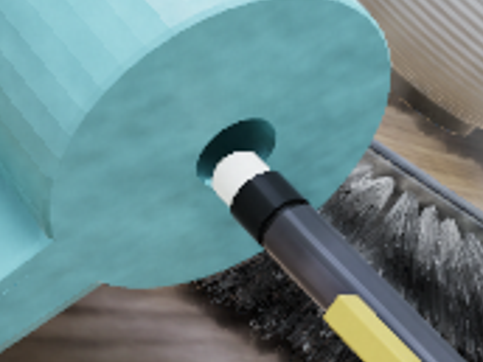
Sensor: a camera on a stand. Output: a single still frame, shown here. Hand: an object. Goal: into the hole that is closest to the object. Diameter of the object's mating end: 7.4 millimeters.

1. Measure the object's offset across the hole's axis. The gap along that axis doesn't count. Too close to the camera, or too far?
Too close.
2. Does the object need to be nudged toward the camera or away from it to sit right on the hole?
Away from it
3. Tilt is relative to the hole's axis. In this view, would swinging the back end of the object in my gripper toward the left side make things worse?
No
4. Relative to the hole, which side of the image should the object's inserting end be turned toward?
Right
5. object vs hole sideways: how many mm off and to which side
1.7 mm, left
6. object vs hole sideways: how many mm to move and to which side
1.7 mm, right
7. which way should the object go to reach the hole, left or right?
right
